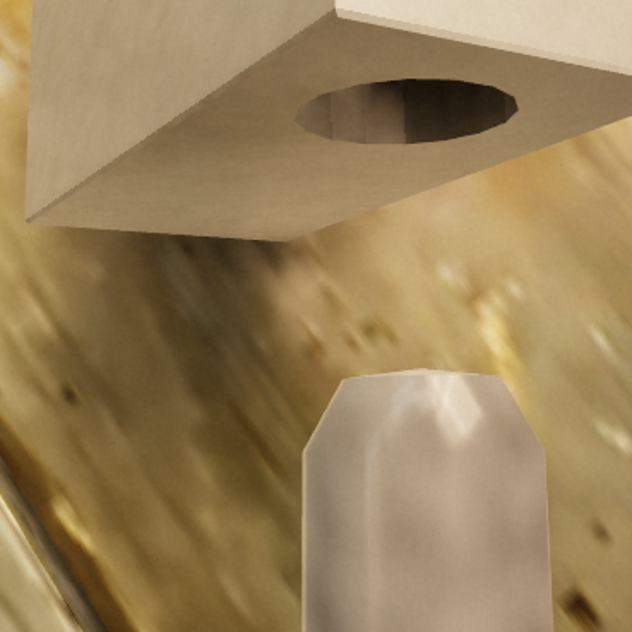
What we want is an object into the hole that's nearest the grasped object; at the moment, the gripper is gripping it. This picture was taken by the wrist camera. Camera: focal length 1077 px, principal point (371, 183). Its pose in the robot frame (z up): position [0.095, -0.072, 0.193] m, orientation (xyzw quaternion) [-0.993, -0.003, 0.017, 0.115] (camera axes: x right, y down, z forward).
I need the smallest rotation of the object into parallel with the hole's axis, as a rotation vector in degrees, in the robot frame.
[0, 0, 1]

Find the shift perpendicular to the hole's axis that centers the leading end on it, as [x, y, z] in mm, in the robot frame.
[-0.2, 0.0, -6.4]

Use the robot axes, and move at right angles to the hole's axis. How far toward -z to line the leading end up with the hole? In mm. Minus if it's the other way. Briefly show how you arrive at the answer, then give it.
Move to the right ≈ -0.3 mm, along [1.00, 0.05, 0.01]
Move further from the camera ≈ 6.4 mm, along [0.01, 0.00, -1.00]
z: -0.3 × 0.01 + 6.4 × -1.0 = -6.4 mm
Answer: +6.4

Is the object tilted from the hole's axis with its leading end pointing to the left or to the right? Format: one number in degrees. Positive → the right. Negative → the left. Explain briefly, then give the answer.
Leading end at (421, 368)
20 mm back along its center line: (426, 578)
If it were straight, that would be at (431, 578)
The difference has a component of 5.3 px to the left
At about 10.38 px/mm, that's 5.3 / 10.38 = 0.5 mm
Its back end leans asin(0.5 / 20) = 1° that way, so its leading end points to the right
Answer: +1

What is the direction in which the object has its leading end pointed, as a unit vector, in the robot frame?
[-0.02, 1.00, 0.00]

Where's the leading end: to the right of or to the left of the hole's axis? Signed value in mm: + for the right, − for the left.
+0.3

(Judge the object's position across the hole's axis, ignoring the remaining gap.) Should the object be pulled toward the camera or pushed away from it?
pushed

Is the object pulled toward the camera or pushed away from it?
pulled
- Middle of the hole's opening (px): (406, 115)
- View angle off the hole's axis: 73°
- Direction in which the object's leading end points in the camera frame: [-0.01, -0.97, 0.22]
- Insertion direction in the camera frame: [-0.04, -0.97, 0.23]
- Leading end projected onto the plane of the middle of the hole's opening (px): (407, 97)
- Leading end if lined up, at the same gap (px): (419, 372)
